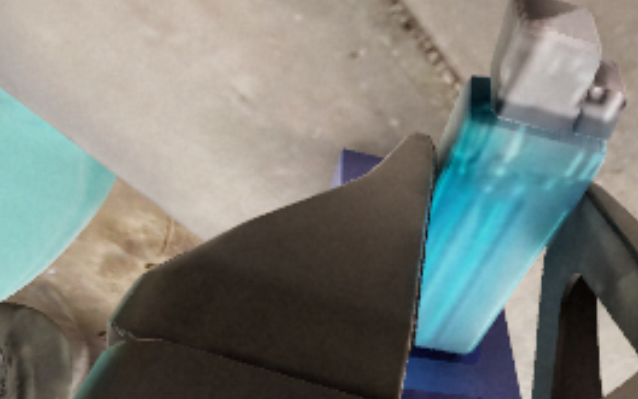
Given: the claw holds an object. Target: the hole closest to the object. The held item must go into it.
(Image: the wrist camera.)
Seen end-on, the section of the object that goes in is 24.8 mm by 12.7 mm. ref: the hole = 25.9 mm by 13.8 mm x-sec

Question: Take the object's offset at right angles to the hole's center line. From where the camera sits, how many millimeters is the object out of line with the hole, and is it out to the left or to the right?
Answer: 1.6 mm, to the left

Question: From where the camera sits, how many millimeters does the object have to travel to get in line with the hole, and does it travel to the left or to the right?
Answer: 1.6 mm, to the right

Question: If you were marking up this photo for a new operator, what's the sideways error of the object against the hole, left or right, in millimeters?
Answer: Left, 1.6 mm

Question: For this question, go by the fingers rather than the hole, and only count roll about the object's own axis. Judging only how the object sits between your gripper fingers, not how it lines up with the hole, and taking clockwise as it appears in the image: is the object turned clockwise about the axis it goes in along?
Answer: No

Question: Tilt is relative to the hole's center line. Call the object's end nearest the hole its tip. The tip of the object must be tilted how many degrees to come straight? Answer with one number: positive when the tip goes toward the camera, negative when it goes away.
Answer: +8.6°

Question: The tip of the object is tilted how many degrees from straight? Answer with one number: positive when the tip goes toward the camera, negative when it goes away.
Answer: -8.6°
